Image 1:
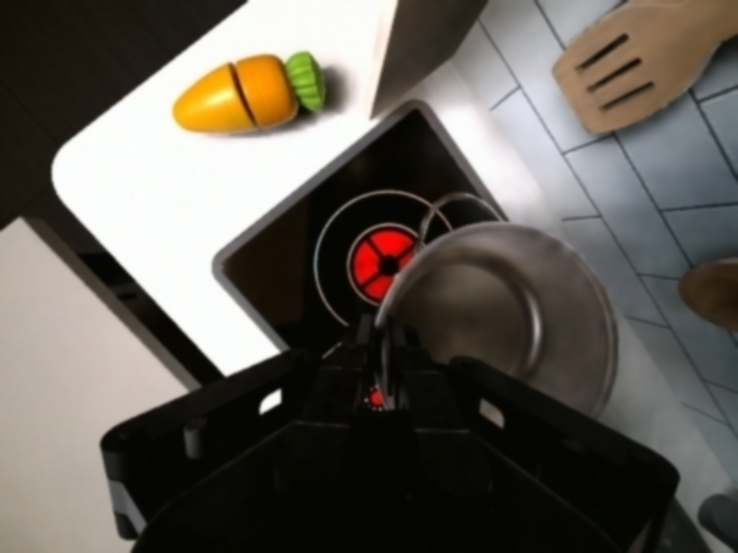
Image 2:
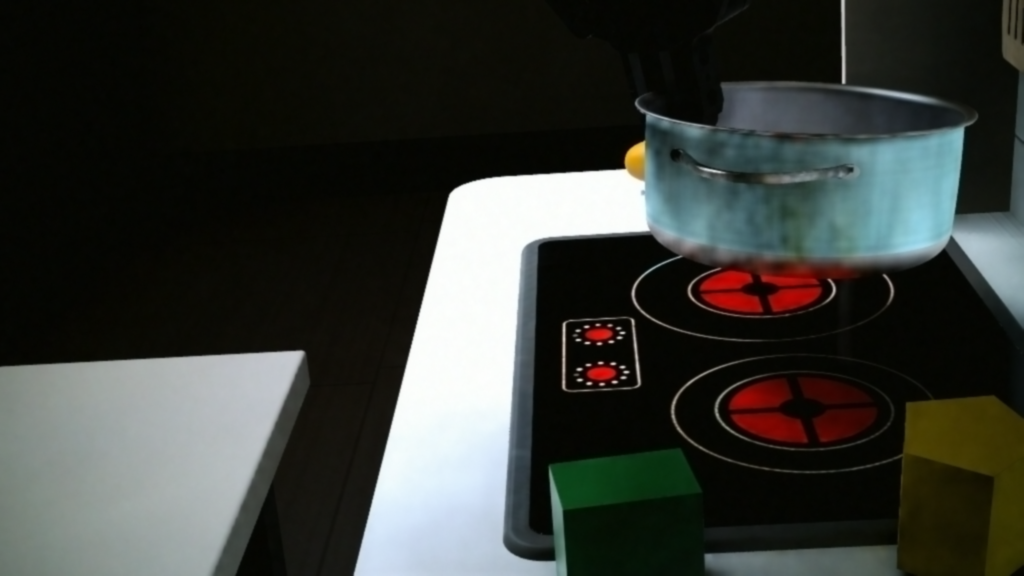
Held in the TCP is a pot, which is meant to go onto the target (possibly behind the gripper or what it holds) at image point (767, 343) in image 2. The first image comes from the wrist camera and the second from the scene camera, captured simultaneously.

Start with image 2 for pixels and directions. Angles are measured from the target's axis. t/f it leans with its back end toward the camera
false
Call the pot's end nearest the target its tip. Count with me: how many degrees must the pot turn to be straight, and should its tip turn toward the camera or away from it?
6 degrees, away from the camera.
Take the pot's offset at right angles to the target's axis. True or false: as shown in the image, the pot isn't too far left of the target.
True
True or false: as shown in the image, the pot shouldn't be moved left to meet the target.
False
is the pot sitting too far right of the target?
yes
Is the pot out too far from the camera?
Yes
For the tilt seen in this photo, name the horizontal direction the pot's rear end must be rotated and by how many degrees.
Left, 4°
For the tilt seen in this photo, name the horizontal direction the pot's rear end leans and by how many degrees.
Right, 4°
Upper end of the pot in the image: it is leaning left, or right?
right
